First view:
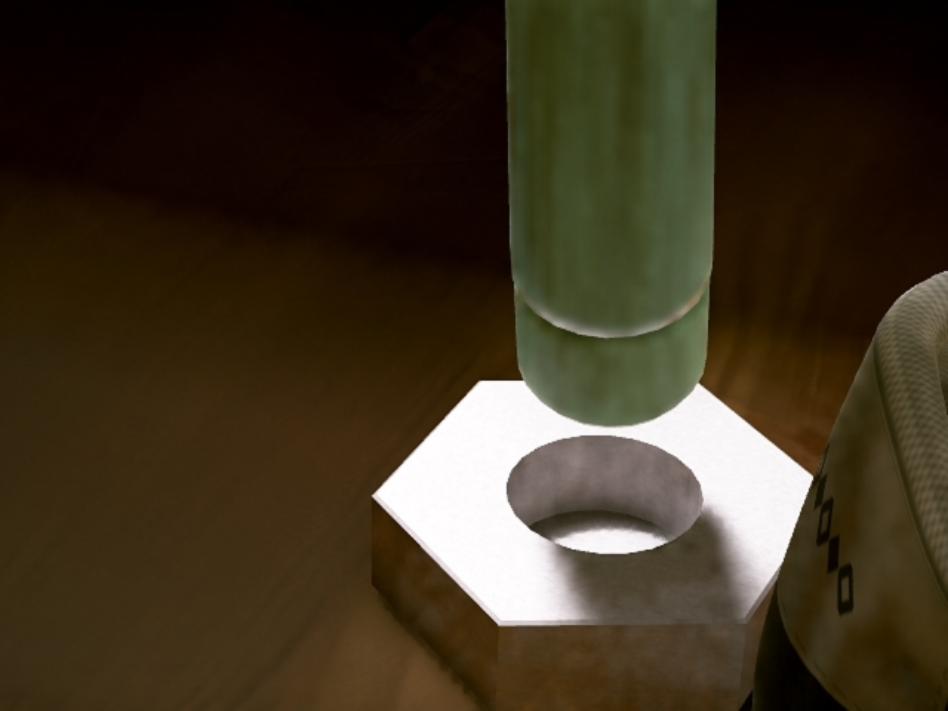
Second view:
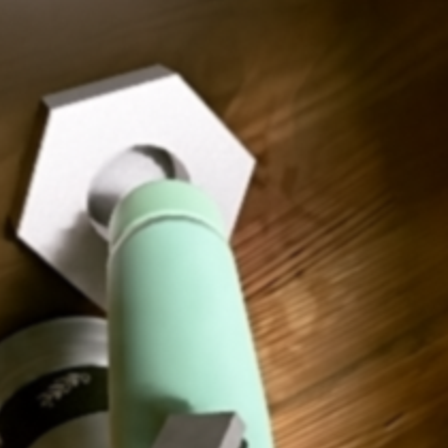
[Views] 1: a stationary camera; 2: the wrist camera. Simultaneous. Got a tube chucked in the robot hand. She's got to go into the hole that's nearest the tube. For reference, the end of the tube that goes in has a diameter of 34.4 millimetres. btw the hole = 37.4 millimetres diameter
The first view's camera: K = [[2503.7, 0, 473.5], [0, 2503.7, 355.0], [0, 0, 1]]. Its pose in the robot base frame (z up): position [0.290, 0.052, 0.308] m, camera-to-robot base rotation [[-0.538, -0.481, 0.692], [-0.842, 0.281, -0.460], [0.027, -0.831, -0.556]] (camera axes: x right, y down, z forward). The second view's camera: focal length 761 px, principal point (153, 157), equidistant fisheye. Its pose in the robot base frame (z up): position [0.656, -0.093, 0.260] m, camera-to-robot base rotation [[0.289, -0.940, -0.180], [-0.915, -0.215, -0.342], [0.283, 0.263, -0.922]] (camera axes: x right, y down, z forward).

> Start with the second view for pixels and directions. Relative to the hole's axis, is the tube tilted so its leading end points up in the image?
Yes
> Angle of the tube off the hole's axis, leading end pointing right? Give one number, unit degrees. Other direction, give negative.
14.0
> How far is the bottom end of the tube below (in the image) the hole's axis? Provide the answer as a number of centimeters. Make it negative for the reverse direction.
0.0
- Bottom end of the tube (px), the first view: (611, 360)
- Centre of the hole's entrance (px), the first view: (604, 492)
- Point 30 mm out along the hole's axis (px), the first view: (613, 361)
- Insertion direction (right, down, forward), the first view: [-0.03, 0.83, 0.56]
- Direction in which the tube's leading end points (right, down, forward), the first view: [0.04, 0.66, 0.75]
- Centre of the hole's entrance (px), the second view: (140, 197)
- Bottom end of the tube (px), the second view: (165, 227)
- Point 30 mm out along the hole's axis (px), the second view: (166, 227)
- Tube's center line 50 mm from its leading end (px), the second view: (176, 320)
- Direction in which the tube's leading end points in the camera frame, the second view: [-0.04, -0.38, 0.92]
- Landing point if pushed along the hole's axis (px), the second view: (139, 197)
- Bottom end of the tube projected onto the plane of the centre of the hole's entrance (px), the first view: (602, 492)
